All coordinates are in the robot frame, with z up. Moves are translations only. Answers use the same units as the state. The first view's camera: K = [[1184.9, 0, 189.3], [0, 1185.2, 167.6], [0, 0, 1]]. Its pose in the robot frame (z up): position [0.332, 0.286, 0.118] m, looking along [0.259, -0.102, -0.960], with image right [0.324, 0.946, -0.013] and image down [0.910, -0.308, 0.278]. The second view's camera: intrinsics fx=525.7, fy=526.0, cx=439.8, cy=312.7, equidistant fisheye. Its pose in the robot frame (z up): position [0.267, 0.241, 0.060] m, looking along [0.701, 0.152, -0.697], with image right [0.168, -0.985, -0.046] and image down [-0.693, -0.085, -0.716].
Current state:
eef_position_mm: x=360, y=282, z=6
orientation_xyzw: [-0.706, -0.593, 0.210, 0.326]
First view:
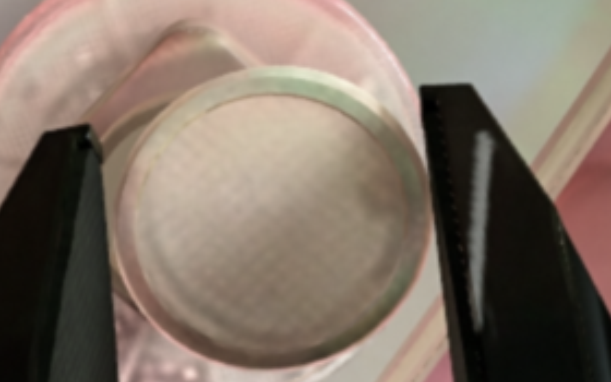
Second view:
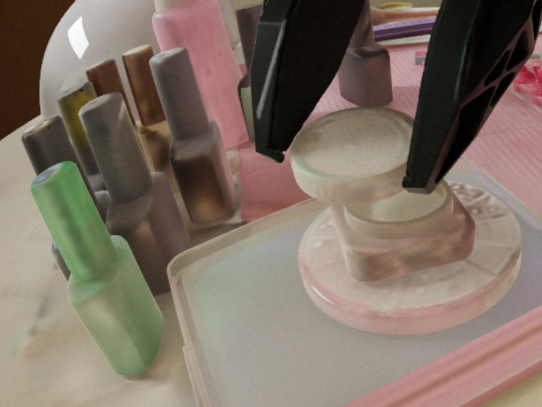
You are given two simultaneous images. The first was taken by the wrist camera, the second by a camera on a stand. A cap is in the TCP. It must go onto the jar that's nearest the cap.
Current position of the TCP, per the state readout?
x=360, y=282, z=6
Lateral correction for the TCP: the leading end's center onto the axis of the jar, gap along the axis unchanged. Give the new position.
x=359, y=274, z=6
